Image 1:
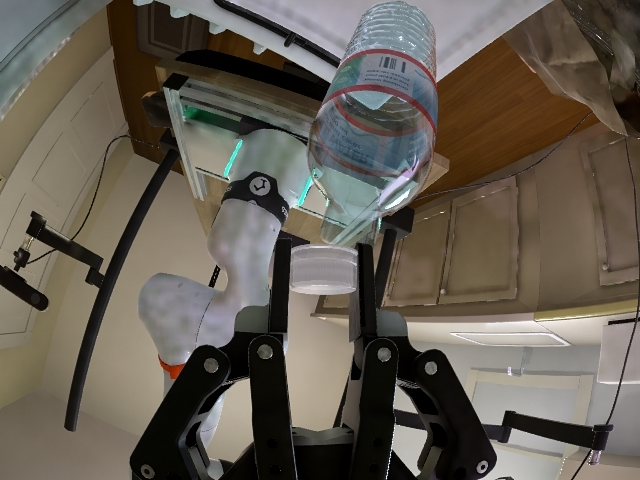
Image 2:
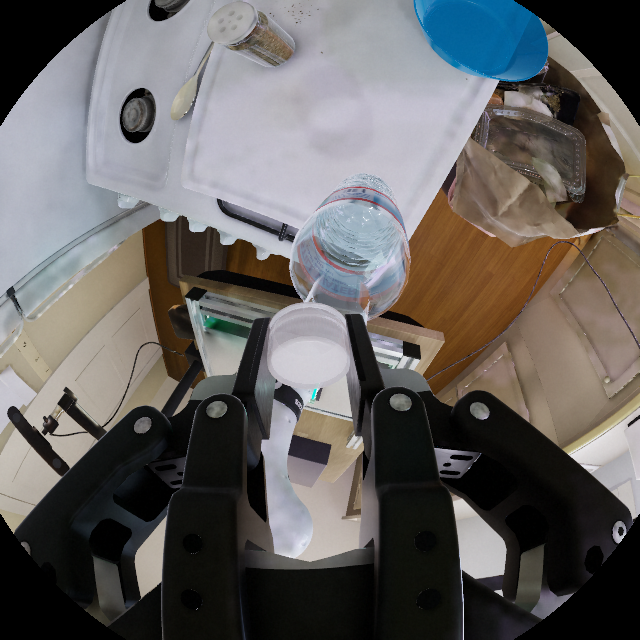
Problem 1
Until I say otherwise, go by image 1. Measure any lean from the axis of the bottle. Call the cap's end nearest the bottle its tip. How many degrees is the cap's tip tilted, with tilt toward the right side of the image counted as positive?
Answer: -15.2°

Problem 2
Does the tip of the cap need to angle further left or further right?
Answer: Further right

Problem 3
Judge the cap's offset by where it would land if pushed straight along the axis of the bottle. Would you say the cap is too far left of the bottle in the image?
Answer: Yes

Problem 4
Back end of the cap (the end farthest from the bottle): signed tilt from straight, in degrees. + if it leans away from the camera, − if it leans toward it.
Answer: 3.0°

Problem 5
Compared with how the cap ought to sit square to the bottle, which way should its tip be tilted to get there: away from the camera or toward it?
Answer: Away from the camera

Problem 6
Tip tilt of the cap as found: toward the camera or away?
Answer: As found, the tip is tilted 3.0° toward the camera.
